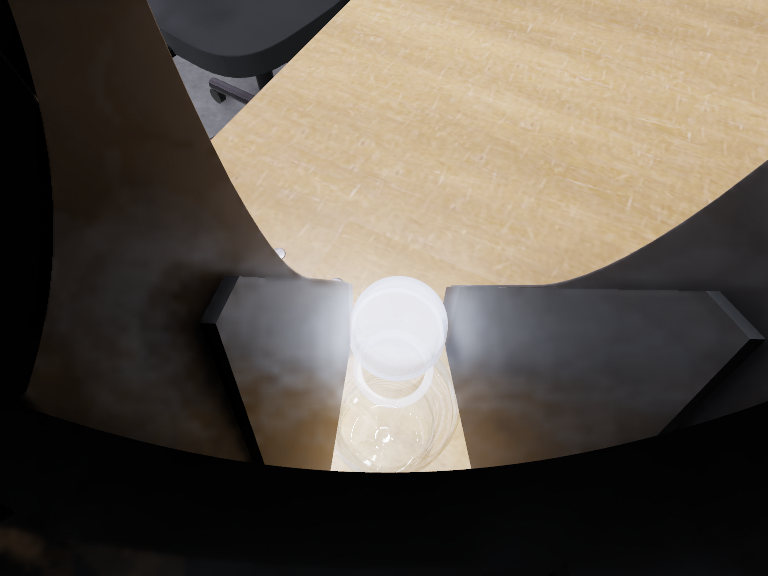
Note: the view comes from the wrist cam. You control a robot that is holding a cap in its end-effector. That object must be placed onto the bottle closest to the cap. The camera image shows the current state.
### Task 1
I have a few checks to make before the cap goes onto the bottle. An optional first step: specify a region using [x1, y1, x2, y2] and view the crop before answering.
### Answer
[310, 280, 490, 460]
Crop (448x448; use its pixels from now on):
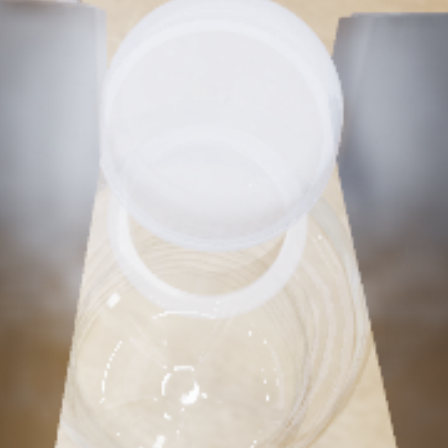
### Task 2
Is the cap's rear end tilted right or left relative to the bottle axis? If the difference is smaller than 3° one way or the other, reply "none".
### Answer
none
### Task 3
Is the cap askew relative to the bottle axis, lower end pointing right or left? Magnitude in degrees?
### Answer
2° left
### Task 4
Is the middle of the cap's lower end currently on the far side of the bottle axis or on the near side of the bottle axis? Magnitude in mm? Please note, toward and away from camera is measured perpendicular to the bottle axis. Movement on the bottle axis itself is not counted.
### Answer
1 mm to the near side
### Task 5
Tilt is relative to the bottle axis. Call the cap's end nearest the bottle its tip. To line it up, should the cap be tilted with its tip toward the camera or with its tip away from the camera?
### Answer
Tilt it 7° with its tip toward the camera.
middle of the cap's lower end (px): (215, 131)
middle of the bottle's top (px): (207, 215)
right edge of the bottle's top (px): (309, 230)
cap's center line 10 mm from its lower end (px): (222, 108)
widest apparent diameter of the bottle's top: 203 px
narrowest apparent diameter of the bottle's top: 195 px
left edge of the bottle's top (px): (107, 200)
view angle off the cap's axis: 15°
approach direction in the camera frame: [-0.02, 0.47, 0.88]
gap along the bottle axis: 34 mm
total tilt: 7°
